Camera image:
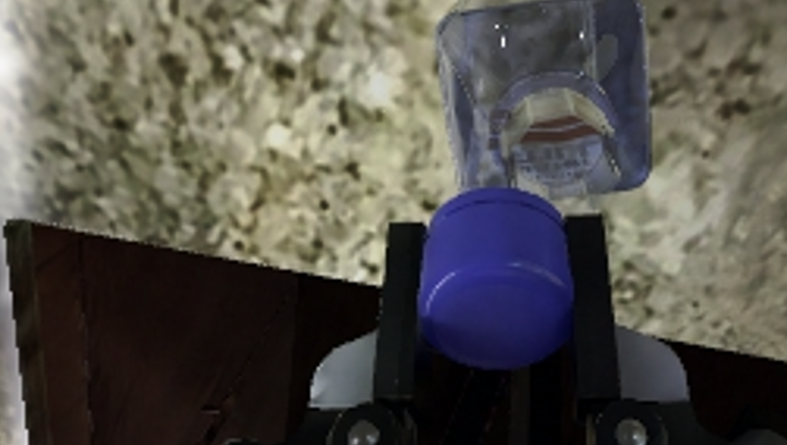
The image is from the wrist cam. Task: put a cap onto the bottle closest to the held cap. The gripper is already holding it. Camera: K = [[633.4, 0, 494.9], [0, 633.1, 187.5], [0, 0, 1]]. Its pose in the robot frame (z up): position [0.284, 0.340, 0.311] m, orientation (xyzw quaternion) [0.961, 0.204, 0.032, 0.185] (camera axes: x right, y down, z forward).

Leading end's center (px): [497, 244]
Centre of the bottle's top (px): [562, 167]
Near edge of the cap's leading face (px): [489, 186]
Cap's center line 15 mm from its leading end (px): [497, 296]
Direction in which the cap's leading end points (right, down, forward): [0.00, -0.60, 0.80]
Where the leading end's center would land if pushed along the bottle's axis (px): [497, 235]
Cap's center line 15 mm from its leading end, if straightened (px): [496, 279]

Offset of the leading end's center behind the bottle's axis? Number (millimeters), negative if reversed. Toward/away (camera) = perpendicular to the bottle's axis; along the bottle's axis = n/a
14.5

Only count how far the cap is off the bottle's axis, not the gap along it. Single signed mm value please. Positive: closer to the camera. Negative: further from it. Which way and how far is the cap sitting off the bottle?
-14.5

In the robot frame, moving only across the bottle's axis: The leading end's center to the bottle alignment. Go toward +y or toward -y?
+y

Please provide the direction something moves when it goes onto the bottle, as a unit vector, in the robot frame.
[0.00, 0.00, -1.00]

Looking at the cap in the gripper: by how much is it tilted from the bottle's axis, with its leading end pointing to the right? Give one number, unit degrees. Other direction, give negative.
1.1

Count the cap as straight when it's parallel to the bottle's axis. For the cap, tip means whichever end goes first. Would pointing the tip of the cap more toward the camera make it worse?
Yes

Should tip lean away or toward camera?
away

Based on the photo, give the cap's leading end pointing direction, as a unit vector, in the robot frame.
[-0.12, 0.24, -0.96]
